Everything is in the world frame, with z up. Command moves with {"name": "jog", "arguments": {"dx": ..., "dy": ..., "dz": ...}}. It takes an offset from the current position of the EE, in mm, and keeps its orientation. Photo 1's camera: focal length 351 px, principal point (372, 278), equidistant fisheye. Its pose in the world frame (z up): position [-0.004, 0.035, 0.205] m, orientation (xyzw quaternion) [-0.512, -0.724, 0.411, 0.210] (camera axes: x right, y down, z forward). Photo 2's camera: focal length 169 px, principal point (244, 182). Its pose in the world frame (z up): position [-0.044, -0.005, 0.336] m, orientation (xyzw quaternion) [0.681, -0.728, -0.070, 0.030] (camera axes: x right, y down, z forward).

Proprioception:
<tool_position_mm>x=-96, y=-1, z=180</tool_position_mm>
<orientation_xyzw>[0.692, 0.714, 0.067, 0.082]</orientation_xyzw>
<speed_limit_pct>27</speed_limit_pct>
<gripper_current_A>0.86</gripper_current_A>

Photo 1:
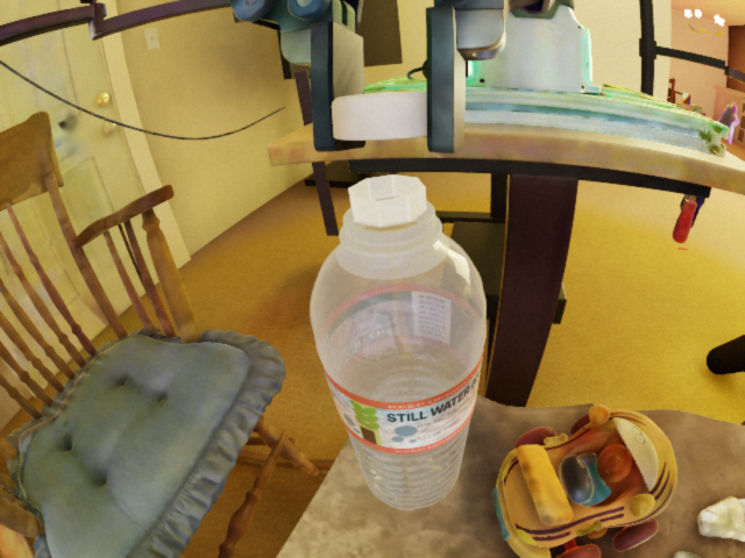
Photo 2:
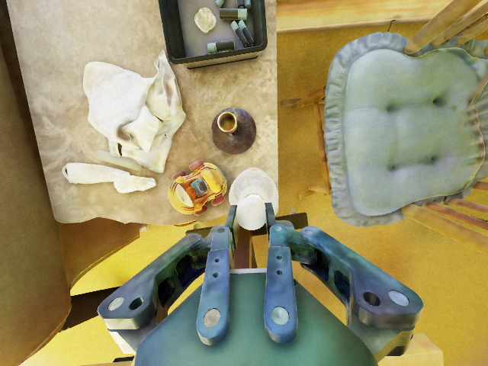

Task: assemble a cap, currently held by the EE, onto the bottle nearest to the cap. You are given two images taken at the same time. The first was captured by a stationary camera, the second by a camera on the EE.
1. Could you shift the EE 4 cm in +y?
{"name": "jog", "arguments": {"dx": 0, "dy": 40, "dz": 0}}
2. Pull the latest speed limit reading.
27%
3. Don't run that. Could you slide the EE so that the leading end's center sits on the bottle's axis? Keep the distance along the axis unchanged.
{"name": "jog", "arguments": {"dx": 0, "dy": -2, "dz": 0}}
